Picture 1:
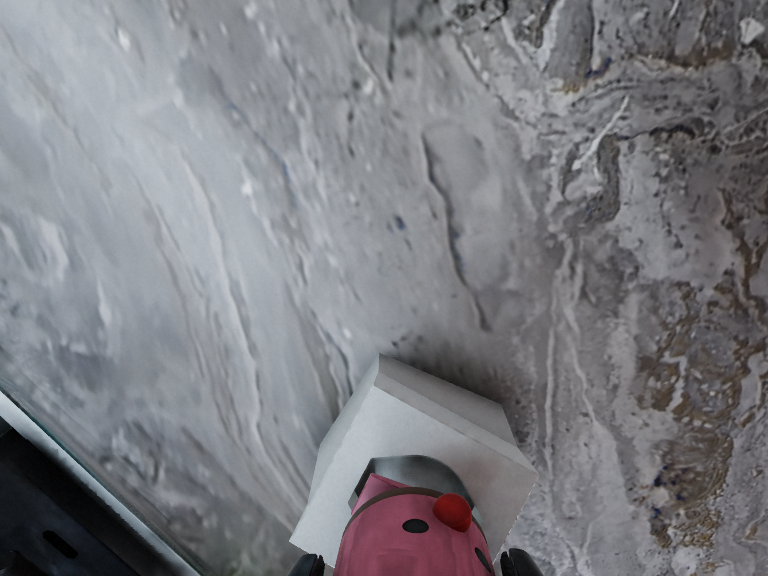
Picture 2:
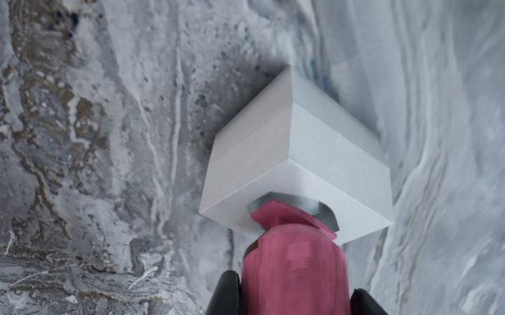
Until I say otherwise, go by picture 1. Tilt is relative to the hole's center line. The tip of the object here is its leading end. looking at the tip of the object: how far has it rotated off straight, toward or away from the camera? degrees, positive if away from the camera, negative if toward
-8°
